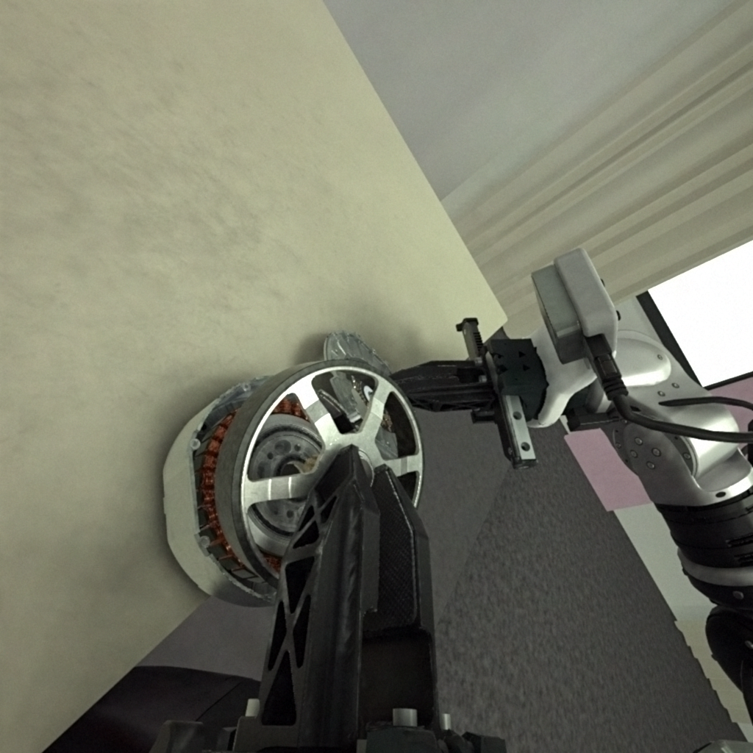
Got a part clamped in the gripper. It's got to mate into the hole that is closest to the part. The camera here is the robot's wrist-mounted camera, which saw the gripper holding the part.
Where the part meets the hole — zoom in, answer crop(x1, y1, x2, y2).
crop(240, 410, 340, 510)
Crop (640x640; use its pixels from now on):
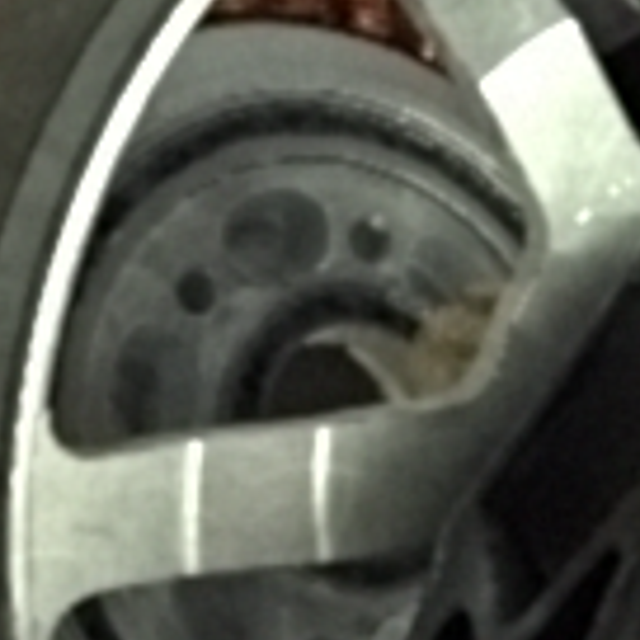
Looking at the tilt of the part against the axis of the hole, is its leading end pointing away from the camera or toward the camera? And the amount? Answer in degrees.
away, 12 degrees
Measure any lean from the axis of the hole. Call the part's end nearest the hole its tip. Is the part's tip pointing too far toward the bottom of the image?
No
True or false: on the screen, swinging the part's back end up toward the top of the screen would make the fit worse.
False
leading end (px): (449,355)
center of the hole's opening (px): (364,436)
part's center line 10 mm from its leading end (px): (534,376)
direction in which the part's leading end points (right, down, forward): [-0.65, 0.04, 0.76]
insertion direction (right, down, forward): [-0.70, 0.39, 0.60]
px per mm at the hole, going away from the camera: 12.3
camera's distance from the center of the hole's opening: 18.1 cm
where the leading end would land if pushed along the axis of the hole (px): (352,397)
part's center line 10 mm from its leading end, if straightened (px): (544,313)
